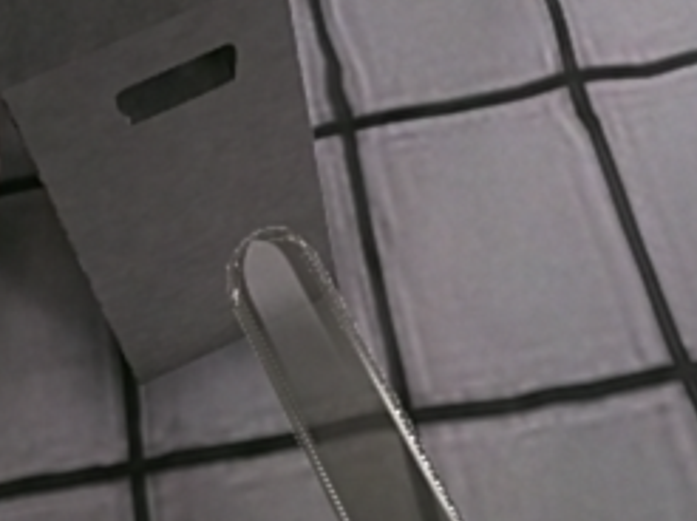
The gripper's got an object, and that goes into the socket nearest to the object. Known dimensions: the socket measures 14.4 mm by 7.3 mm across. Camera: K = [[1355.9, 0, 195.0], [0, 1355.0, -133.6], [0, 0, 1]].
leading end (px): [254, 239]
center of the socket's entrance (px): [179, 85]
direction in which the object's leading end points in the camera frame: [-0.40, -0.62, 0.67]
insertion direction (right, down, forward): [-0.38, -0.65, 0.66]
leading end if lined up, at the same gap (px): [235, 198]
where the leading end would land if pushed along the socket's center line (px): [199, 129]
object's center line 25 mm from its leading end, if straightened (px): [361, 455]
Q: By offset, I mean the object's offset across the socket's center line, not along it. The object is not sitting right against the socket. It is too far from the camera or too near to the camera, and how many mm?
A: Too far from the camera, by 10.0 mm.
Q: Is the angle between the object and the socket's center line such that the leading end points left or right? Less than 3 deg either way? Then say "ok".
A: ok
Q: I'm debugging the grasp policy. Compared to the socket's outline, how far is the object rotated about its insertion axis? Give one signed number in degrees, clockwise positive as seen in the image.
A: -19°
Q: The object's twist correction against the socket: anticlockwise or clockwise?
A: The twist correction is clockwise.
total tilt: 2 deg
